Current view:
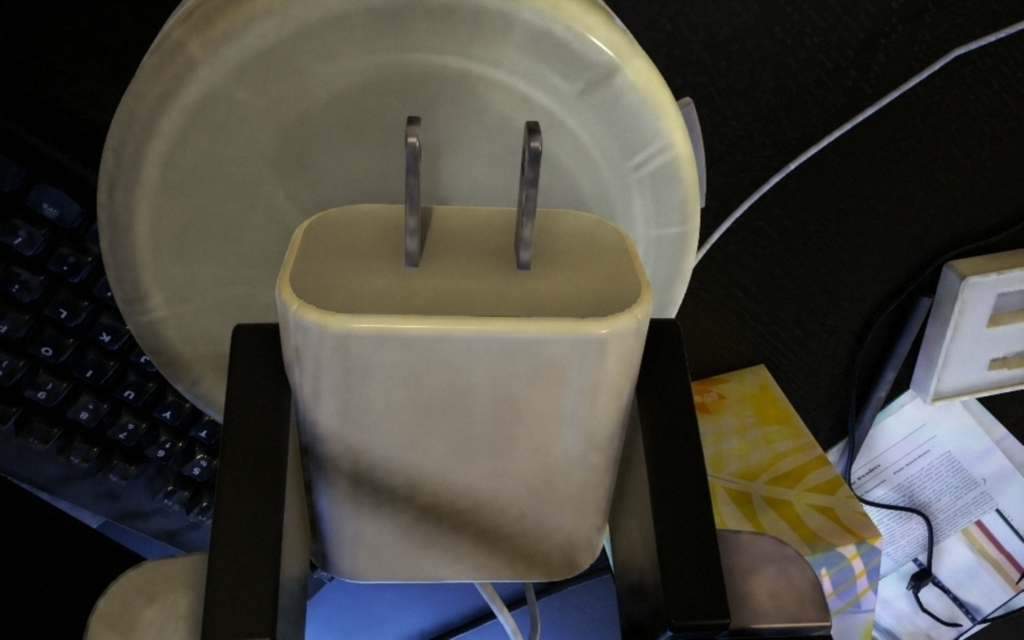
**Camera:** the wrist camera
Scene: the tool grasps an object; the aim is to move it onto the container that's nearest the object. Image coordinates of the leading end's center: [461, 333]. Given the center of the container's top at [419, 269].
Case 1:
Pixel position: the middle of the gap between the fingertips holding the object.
[460, 343]
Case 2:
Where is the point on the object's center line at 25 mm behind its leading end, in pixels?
[463, 455]
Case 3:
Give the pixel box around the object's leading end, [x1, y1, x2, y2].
[337, 197, 594, 442]
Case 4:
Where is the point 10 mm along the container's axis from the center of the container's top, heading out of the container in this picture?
[423, 299]
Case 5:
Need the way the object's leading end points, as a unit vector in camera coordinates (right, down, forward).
[-0.06, -0.56, 0.82]
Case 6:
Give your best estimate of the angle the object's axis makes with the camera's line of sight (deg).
35°
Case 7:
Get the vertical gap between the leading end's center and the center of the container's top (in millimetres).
28.1 mm
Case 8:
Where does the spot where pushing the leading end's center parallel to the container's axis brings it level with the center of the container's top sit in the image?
[445, 240]
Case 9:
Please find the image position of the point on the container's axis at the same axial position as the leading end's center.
[430, 366]
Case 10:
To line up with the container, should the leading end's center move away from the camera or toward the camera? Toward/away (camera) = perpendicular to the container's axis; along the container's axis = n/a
away
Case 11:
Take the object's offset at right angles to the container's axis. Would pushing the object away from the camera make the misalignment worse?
No
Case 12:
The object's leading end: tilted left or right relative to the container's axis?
right
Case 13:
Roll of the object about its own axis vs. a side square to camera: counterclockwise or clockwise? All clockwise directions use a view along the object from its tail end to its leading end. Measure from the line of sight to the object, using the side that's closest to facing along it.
clockwise
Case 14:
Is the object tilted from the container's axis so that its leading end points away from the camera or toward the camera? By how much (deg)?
away, 1°
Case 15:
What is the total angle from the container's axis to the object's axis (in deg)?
5°
